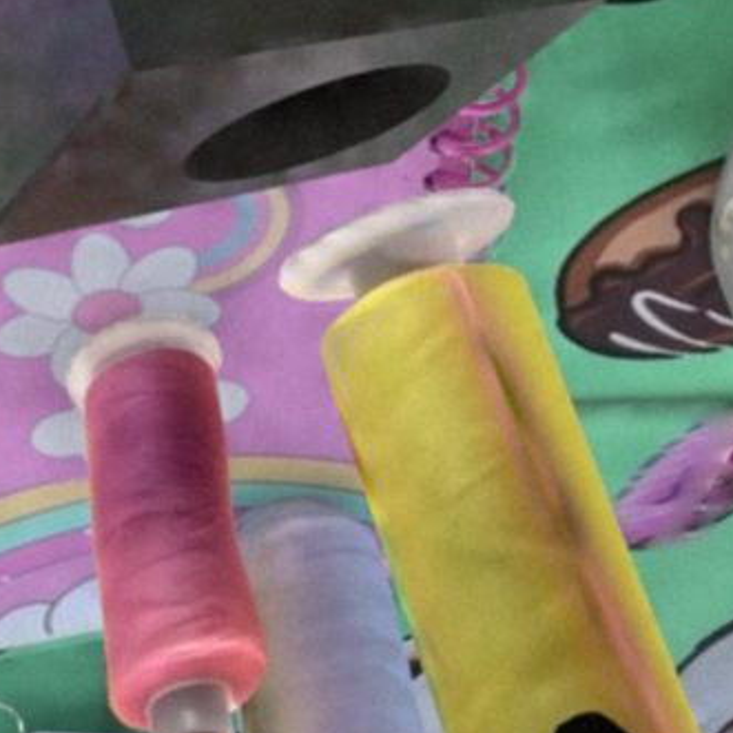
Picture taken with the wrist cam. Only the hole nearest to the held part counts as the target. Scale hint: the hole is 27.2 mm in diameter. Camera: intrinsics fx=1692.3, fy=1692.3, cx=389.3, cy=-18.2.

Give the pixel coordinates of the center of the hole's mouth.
[317, 125]
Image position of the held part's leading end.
[394, 239]
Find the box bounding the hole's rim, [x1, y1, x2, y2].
[182, 64, 451, 182]
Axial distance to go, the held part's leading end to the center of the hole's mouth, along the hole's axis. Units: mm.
13 mm
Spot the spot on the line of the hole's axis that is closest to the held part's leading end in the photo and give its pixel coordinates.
[362, 250]
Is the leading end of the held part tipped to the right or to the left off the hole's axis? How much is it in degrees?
0 deg
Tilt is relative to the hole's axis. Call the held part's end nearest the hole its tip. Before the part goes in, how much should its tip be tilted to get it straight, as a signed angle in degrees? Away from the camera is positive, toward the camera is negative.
-7°
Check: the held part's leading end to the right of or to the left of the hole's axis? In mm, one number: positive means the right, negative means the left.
+3
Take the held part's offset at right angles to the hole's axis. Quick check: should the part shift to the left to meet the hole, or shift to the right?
It should shift to the left.
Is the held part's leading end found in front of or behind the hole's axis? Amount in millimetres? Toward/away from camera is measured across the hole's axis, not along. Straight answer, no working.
0 mm
